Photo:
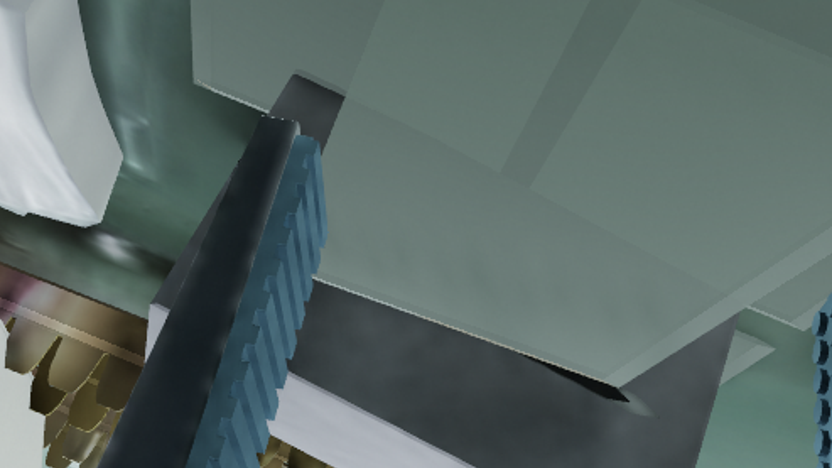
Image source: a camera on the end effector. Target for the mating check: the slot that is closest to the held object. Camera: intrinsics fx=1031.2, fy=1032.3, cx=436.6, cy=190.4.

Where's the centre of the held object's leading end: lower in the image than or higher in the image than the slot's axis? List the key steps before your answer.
Leading end at [451, 328], slot at [468, 317]
Gap along the axis ≈ 1.7 mm
Pushed straight in, it lands at [449, 330]
Its miss has a component of 15.0 px down in the image
Scale that way ≈ 5.52 px/mm
Offset = 15.0 / 5.52 = 2.7 mm
Final answer: lower

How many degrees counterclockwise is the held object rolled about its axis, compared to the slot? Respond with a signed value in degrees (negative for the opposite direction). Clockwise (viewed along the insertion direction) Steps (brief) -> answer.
Across its leading end, its midline runs from [282, 267] to [613, 385]
Matched to the slot, that would run from [292, 245] to [607, 409]
So it's rolled about 9° counterclockwise
Final answer: 9

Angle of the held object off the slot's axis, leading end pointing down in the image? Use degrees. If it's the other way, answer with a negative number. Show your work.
Leading end at [451, 328]
50 mm back along its center line: [565, 203]
If it were straight, that would be at [561, 216]
The difference has a component of 13.6 px up in the image
At about 7.05 px/mm, that's 13.6 / 7.05 = 1.9 mm
Its rear end leans asin(1.9 / 50) = 2° that way, so its leading end points down in the image
Final answer: 2

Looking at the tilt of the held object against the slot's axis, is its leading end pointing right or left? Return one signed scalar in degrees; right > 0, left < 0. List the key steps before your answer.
Leading end at [451, 328]
50 mm back along its center line: [565, 203]
If it were straight, that would be at [561, 216]
The difference has a component of 5.6 px right
At about 7.21 px/mm, that's 5.6 / 7.21 = 0.8 mm
Its rear end leans asin(0.8 / 50) = 1° that way, so its leading end points left
Final answer: -1

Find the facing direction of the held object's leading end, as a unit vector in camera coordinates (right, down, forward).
[-0.29, 0.44, 0.85]

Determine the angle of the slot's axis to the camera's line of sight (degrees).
25

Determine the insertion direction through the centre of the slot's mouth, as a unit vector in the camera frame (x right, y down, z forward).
[-0.27, 0.41, 0.87]

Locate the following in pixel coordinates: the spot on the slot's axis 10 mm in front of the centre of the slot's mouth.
[486, 299]
